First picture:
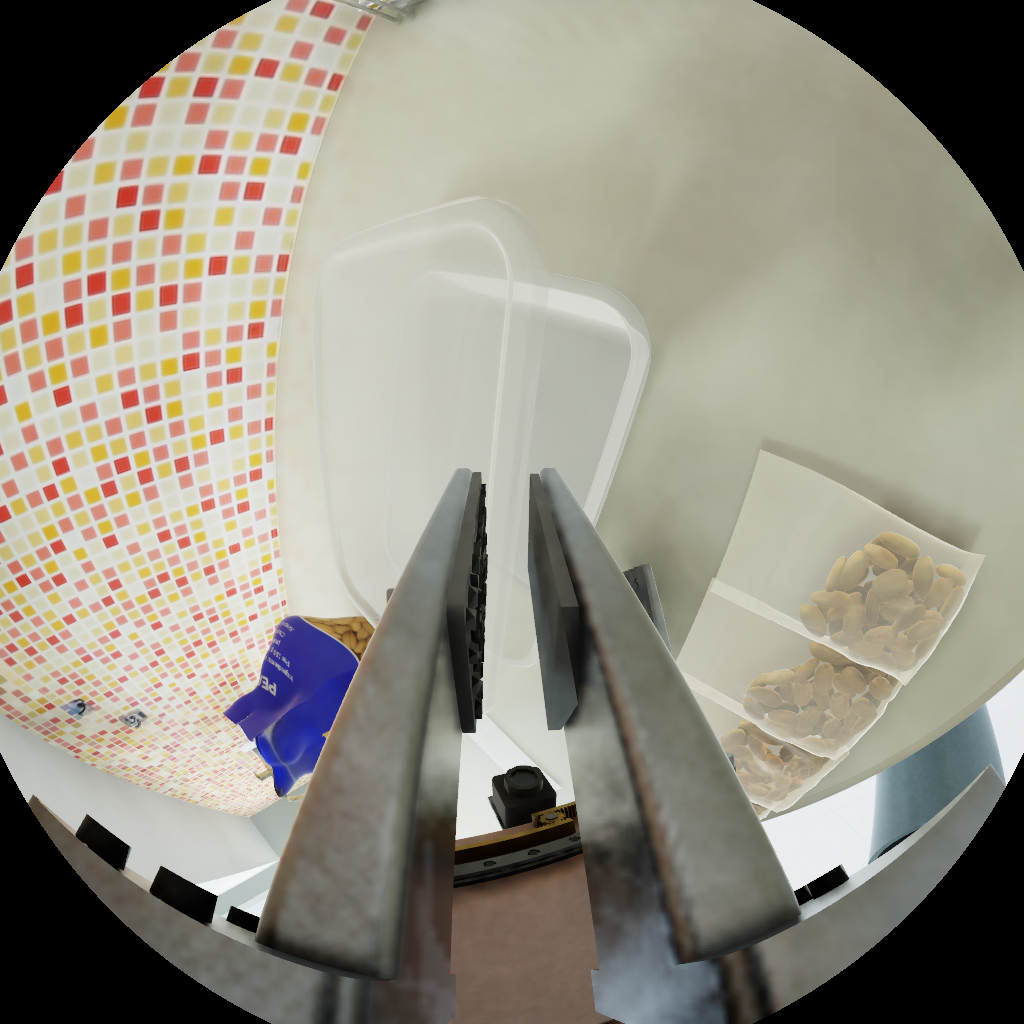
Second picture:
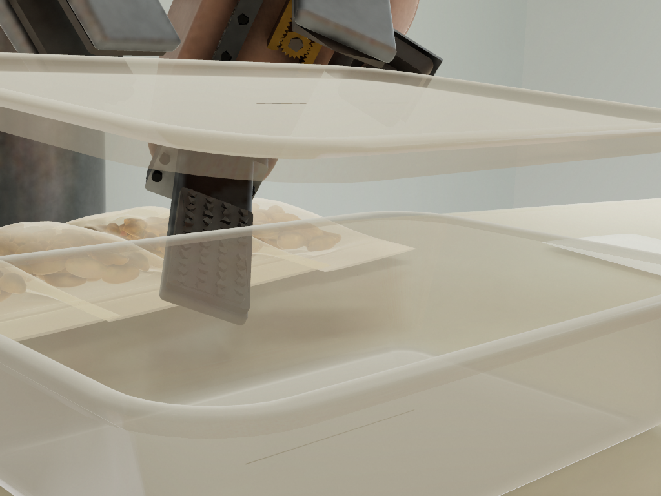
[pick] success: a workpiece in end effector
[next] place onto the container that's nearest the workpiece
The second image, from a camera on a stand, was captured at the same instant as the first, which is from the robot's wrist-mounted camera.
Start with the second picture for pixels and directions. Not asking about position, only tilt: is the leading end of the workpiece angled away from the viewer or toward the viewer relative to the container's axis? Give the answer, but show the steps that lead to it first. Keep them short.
If it were straight, the workpiece would be seen about 86° from end-on
It's seen about 85° from end-on
Its back end leans 86 - 85 = 1° toward the viewer, so its leading end points away from the viewer
=> Away
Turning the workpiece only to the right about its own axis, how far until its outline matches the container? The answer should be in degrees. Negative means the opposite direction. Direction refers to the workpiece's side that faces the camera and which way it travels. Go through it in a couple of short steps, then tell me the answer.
Across its leading end, its midline runs from [146, 77] to [595, 159]
Matched to the container, that would run from [168, 77] to [575, 160]
So it's rolled about 6° to the right
=> -6
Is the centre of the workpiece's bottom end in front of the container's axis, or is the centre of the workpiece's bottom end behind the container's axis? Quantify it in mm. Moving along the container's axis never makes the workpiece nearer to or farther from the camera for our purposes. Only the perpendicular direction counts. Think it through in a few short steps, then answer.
The second picture: leading end at [332, 110], container at [342, 273]
The first picture: leading end at [388, 480], container at [464, 478]
Let g be the gap along the axis, d the offset away from the second picture's camera, and s the offset to the right in the second picture
s ≈ -3.4 mm
In the second picture it looks 33.4 mm out along the axis: 0.98 g + 0.22 d = 33.4
In the first picture it looks -8.1 mm across the axis (down is positive): 0.99 d + 0.13 s = -8.1
Solving: g = 35.8 mm, d = -7.7 mm
=> In front, 7.7 mm
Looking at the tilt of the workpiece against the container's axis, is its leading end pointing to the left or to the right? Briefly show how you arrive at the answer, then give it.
Leading end at [332, 110]
10 mm back along its center line: [336, 62]
If it were straight, that would be at [333, 61]
The difference has a component of 3.2 px to the right
At about 4.88 px/mm, that's 3.2 / 4.88 = 0.7 mm
Its back end leans asin(0.7 / 10) = 4° that way, so its leading end points to the left
=> Left
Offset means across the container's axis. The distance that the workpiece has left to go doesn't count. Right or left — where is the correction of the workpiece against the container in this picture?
Right
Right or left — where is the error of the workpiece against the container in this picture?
Left
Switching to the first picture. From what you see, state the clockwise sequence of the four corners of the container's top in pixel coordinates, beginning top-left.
[404, 257], [667, 300], [528, 684], [381, 558]
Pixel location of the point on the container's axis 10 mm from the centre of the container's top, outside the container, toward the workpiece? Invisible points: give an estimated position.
[446, 484]
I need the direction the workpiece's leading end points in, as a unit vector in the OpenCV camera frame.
[0.68, -0.29, 0.68]
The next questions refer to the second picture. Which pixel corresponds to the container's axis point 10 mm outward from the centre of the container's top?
[344, 228]
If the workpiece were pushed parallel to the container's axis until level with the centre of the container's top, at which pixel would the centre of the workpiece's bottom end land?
[326, 280]
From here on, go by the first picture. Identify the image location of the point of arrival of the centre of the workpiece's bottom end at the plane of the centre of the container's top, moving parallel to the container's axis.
[461, 458]
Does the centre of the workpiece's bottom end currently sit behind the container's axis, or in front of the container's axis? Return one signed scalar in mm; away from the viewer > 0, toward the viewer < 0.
-2.2
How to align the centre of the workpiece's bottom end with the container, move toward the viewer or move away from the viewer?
Away
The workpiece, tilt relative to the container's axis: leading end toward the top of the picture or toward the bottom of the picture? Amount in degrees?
Down, 1°
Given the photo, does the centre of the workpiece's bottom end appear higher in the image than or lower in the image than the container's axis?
Higher
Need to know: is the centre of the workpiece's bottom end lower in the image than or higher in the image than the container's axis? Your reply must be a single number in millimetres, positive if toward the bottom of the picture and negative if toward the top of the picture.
-8.1
